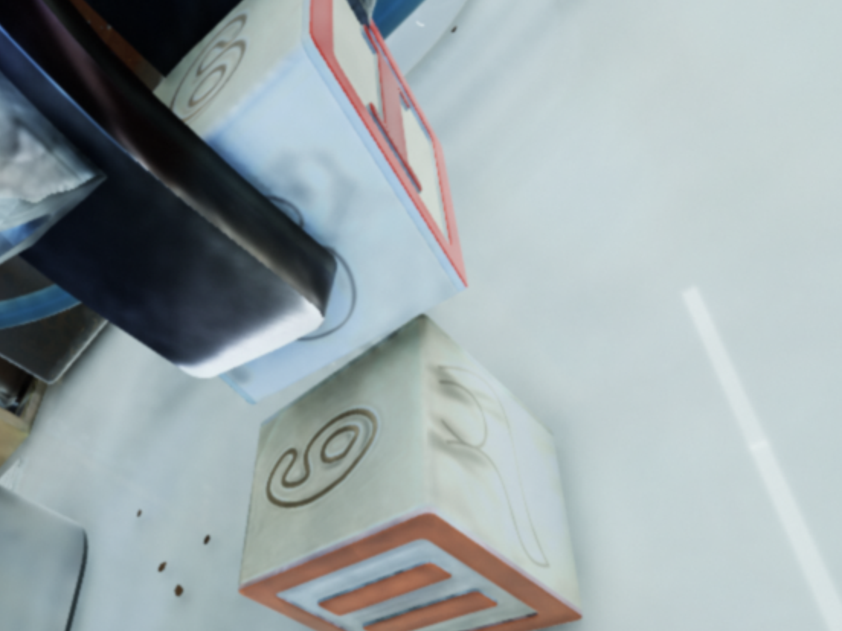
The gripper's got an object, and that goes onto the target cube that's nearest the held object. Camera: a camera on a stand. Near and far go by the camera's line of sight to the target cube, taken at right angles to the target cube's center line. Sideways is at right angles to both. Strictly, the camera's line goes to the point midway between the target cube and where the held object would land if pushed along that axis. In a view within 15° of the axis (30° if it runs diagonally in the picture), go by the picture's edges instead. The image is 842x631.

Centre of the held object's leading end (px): (345, 280)
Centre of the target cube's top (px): (324, 456)
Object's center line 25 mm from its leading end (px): (221, 126)
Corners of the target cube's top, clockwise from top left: (258, 423), (423, 308), (431, 511), (233, 593)
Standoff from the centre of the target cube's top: 6 mm
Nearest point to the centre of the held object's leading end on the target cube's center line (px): (293, 435)
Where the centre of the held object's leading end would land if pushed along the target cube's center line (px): (372, 305)
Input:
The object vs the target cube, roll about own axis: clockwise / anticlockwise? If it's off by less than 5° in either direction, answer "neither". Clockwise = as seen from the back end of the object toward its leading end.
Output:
neither
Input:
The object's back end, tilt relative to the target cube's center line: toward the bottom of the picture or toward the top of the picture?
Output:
Up
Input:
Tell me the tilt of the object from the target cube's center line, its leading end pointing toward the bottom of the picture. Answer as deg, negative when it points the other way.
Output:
6
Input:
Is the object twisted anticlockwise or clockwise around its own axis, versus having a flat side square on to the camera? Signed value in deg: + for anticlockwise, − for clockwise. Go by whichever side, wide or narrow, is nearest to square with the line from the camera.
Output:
-22
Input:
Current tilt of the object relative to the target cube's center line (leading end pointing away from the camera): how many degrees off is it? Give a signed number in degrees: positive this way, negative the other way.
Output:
6
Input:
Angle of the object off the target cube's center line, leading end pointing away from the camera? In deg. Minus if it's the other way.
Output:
6
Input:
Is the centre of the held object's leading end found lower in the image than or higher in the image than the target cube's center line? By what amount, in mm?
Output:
Higher, 19 mm
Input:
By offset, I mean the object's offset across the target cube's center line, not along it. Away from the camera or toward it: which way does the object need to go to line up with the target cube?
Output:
toward
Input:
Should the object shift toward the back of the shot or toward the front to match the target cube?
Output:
Toward the front
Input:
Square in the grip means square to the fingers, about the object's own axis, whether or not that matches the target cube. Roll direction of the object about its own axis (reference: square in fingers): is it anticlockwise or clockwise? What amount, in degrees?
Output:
Anticlockwise, 13°
